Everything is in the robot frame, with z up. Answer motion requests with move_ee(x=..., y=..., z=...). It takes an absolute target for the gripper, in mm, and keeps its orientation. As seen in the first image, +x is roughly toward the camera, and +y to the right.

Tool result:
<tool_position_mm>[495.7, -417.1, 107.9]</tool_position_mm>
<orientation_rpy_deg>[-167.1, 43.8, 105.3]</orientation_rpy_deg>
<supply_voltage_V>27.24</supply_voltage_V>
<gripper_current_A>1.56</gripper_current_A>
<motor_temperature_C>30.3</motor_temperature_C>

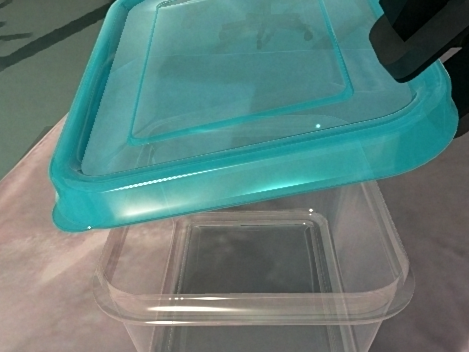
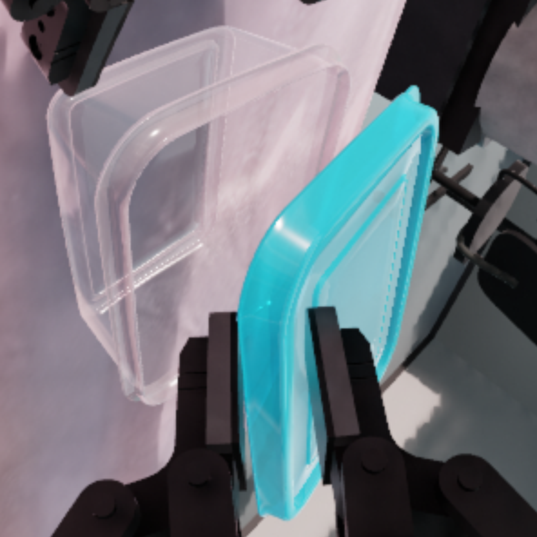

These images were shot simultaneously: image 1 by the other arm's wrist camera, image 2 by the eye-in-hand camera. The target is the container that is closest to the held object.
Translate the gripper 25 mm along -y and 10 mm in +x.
move_ee(x=505.7, y=-442.1, z=107.9)
